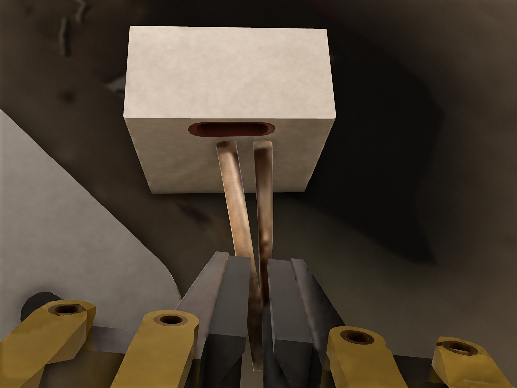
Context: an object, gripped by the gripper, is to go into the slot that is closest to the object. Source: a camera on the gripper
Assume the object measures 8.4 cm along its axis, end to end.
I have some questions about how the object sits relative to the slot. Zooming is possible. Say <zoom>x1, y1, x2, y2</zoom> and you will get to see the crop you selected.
<zoom>140, 50, 420, 330</zoom>
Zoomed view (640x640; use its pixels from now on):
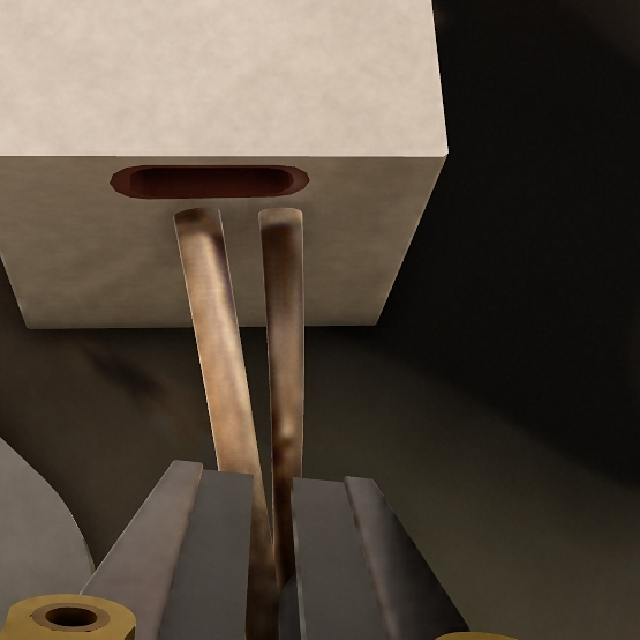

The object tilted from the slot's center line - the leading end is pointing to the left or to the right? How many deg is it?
4° left

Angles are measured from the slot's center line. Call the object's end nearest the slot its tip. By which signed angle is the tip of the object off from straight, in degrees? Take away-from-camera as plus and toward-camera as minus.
+2°

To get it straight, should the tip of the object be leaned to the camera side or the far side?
Lean it 2° to the camera side.

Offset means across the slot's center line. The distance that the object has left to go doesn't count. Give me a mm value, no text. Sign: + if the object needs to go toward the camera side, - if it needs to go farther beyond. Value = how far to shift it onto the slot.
7
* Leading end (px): [237, 209]
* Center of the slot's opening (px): [210, 182]
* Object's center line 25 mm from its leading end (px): [251, 344]
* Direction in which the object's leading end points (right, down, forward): [-0.10, -0.91, 0.40]
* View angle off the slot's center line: 61°
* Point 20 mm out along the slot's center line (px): [212, 293]
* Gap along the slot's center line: 2 mm
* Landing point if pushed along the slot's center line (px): [237, 201]
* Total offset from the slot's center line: 8 mm
